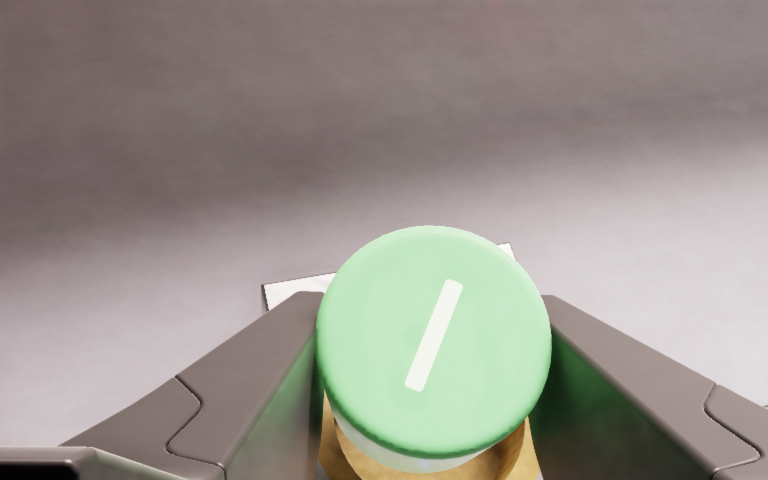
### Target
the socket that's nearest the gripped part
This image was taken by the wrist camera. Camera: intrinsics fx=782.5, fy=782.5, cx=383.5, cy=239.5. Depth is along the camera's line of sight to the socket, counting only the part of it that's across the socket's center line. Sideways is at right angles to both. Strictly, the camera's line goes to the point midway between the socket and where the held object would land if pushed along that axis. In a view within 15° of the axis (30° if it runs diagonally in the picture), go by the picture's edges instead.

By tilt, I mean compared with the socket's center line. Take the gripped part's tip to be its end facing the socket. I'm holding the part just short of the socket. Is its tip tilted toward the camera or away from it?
Away from the camera.
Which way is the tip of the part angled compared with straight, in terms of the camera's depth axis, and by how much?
Away from the camera, 12°
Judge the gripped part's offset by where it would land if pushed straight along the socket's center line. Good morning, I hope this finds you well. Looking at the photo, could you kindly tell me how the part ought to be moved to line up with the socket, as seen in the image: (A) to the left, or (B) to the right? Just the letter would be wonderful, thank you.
B
